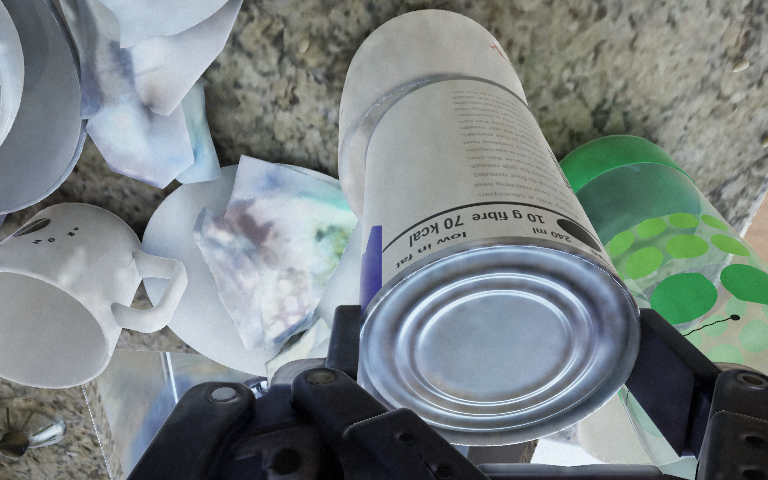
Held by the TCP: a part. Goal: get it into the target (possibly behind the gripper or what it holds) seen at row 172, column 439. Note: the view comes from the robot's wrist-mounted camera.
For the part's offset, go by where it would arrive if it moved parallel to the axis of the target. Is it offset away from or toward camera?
Toward
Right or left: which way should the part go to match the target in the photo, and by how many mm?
Left, 6.8 mm
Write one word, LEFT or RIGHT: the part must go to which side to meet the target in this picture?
LEFT
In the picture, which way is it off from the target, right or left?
right
